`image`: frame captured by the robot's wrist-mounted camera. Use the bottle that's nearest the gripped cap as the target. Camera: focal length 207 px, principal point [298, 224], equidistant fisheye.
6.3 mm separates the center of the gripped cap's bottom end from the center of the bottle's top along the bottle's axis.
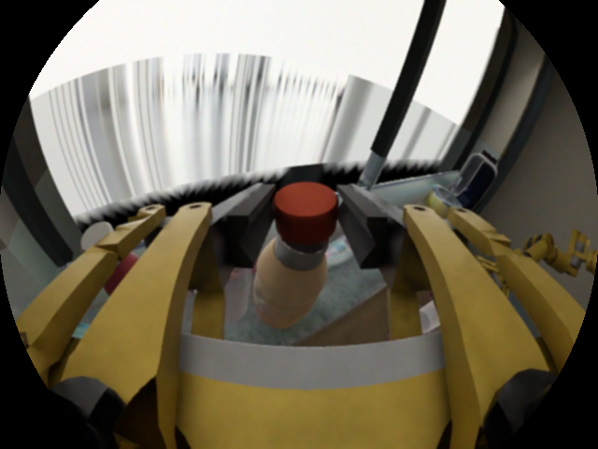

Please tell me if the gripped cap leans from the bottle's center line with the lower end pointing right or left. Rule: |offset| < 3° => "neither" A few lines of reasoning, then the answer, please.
Lower end at [306, 222]
20 mm back along its center line: [305, 197]
If it were straight, that would be at [313, 199]
The difference has a component of 8.5 px left
At about 1.69 px/mm, that's 8.5 / 1.69 = 5.0 mm
Its back end leans asin(5.0 / 20) = 14° that way, so its lower end points right
So: right
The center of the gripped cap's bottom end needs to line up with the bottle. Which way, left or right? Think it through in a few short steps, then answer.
Lower end at [306, 222], bottle at [304, 233]
Gap along the axis ≈ 6.3 mm
Pushed straight on, it lands at [303, 229]
Its miss has a component of 2.2 px left
Scale that way ≈ 1.5 px/mm
Offset = 2.2 / 1.5 = 1.5 mm
So: right
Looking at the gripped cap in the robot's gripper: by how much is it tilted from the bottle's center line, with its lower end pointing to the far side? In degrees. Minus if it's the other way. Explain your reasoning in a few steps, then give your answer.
Lower end at [306, 222]
20 mm back along its center line: [305, 197]
If it were straight, that would be at [313, 199]
The difference has a component of 0.3 px to the far side
At about 0.99 px/mm, that's 0.3 / 0.99 = 0.3 mm
Its back end leans asin(0.3 / 20) = 1° that way, so its lower end points to the near side
So: -1
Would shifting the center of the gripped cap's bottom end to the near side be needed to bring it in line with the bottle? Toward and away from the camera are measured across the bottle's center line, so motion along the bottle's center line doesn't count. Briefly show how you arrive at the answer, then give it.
Lower end at [306, 222], bottle at [304, 233]
Gap along the axis ≈ 6.3 mm
Pushed straight on, it lands at [303, 229]
Its miss has a component of 4.0 px to the far side
Scale that way ≈ 1.06 px/mm
Offset = 4.0 / 1.06 = 3.8 mm
So: yes
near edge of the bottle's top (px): [297, 254]
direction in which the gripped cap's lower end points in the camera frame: [0.03, 0.76, 0.65]
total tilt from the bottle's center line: 15°
